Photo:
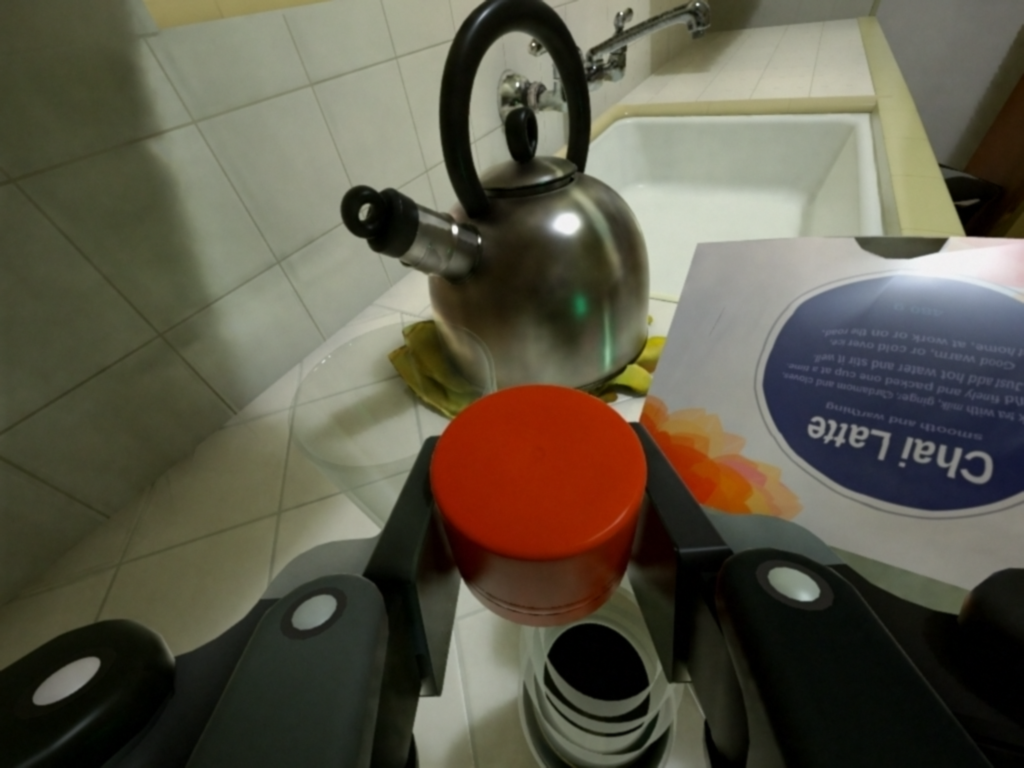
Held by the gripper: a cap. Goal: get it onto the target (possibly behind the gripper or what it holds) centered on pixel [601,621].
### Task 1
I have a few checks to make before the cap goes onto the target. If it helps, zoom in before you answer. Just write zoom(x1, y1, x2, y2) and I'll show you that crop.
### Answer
zoom(430, 318, 880, 768)
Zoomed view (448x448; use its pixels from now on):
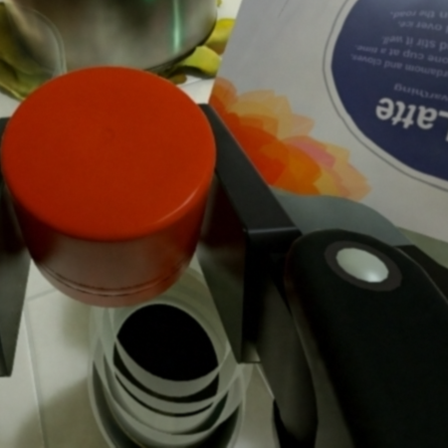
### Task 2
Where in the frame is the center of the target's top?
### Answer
(170, 302)
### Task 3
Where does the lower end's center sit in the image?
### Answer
(109, 212)
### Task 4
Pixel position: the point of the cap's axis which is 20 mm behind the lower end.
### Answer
(105, 144)
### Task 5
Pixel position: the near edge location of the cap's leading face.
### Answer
(112, 309)
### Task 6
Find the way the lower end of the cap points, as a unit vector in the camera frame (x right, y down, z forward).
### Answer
[0.08, 0.75, 0.66]
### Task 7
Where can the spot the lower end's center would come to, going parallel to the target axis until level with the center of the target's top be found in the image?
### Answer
(112, 225)
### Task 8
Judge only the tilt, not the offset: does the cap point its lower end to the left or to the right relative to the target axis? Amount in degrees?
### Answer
left, 3 degrees
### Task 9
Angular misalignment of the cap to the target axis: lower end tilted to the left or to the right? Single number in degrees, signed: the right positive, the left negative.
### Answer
-3
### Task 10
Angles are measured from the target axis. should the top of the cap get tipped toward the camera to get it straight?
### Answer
yes
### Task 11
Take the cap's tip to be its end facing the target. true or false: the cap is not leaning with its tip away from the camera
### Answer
true
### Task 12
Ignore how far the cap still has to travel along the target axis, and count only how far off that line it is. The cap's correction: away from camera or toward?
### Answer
Toward the camera.
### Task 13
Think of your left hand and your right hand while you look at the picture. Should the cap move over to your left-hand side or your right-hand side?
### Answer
It should move over to the right-hand side.
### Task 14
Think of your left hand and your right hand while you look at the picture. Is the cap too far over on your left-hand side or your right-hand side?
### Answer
It's too far over on the left-hand side.
